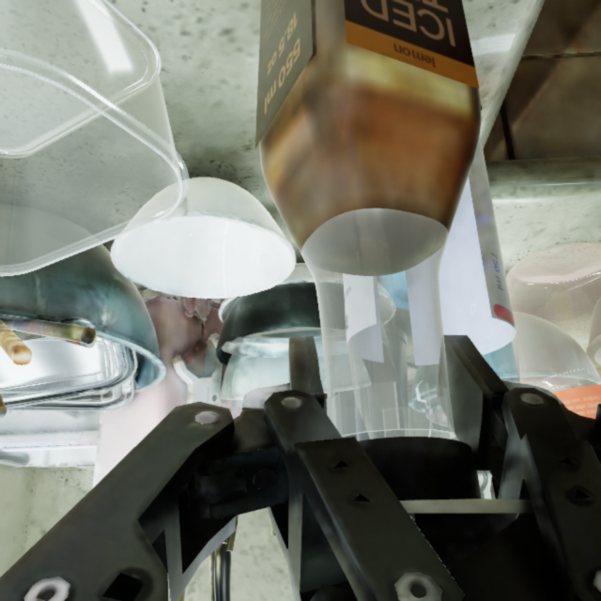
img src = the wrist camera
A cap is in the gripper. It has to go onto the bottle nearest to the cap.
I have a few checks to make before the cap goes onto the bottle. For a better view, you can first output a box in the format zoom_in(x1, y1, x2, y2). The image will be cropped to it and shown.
zoom_in(200, 310, 490, 600)
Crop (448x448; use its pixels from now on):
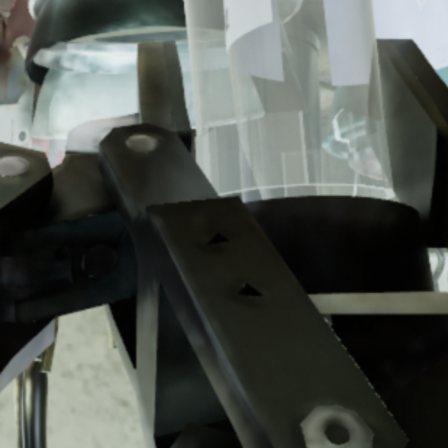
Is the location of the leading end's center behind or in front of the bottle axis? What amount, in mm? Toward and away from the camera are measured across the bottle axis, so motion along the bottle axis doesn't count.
10.8 mm in front
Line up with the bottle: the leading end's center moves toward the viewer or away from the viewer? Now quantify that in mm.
10.8 mm away
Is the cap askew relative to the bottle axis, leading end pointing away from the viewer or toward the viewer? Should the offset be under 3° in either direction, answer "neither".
Away
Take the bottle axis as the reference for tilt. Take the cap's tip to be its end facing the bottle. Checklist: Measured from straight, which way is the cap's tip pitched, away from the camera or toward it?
The tip is pitched 6° away from the camera.
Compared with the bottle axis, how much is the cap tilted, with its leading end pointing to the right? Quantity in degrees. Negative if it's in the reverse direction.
-1
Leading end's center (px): (296, 226)
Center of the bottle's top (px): (295, 199)
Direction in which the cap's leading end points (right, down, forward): [-0.03, -0.88, 0.47]
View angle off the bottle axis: 82°
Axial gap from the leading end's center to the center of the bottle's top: 5.9 mm
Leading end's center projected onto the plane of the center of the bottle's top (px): (293, 190)
